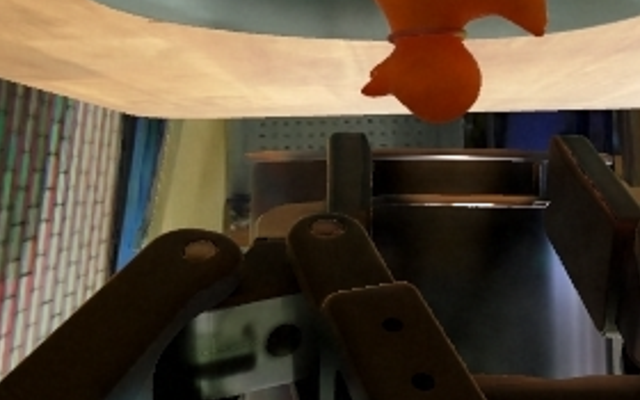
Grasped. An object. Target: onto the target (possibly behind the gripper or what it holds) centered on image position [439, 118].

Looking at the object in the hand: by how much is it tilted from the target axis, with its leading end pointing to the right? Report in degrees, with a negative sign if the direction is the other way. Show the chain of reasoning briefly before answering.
Leading end at (424,155)
30 mm back along its center line: (426,273)
If it were straight, that would be at (428,273)
The difference has a component of 2.7 px to the left
At about 3.89 px/mm, that's 2.7 / 3.89 = 0.7 mm
Its back end leans asin(0.7 / 30) = 1° that way, so its leading end points to the right
=> 1
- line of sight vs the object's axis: 88 deg
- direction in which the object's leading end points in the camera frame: [0.00, -0.98, 0.22]
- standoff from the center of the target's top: 9.6 mm
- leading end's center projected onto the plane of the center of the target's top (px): (422,119)
